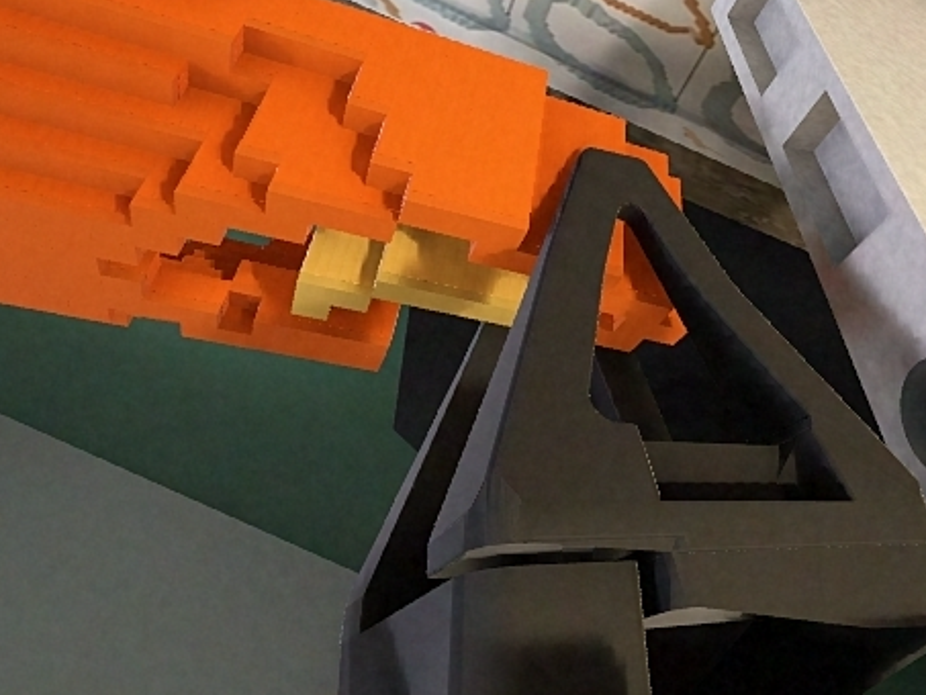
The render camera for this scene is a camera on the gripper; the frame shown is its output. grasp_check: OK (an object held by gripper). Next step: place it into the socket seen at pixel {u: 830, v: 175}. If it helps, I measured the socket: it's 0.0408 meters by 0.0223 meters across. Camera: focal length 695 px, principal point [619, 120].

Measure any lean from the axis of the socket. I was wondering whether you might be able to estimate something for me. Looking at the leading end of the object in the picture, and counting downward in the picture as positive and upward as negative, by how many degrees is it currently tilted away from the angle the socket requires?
+8°
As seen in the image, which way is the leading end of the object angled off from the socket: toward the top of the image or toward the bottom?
bottom
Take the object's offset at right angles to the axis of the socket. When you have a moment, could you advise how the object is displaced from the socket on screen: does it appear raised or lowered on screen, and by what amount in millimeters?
Lowered, 24 mm
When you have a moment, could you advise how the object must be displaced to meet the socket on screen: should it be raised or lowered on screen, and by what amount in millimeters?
Raised, 24 mm
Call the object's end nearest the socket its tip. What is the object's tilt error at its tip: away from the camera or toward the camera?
The tip is off by 4° toward the camera.
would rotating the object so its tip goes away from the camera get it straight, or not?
yes
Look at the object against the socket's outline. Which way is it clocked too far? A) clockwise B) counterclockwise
A
